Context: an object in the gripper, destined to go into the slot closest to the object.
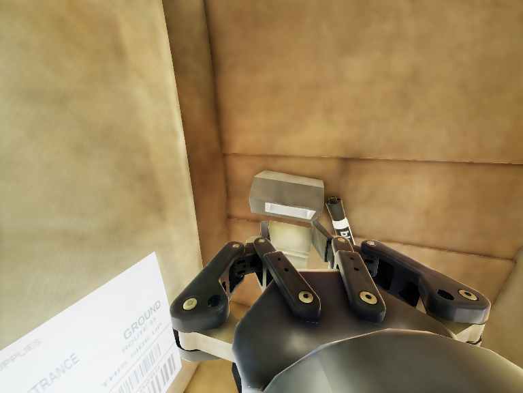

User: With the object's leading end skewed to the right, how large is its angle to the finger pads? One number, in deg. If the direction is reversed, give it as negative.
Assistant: 13
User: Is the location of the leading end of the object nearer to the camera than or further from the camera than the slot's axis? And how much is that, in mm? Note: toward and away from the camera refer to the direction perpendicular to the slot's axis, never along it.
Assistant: Can't tell exactly from this view: somewhere between 10.0 mm nearer and 2.0 mm further. A closer look or another angle would help.
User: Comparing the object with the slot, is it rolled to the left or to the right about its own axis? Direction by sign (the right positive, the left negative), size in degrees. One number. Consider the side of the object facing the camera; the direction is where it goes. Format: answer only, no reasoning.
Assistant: 0
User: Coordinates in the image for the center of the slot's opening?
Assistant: (288,211)
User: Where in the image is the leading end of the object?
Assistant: (289,226)
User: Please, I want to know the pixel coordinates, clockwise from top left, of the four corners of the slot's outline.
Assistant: (269,203), (311,211), (306,218), (268,211)
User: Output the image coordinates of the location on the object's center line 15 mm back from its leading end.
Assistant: (287,241)
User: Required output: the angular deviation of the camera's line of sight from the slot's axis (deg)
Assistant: 66
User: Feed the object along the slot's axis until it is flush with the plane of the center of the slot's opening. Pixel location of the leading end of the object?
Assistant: (291,210)
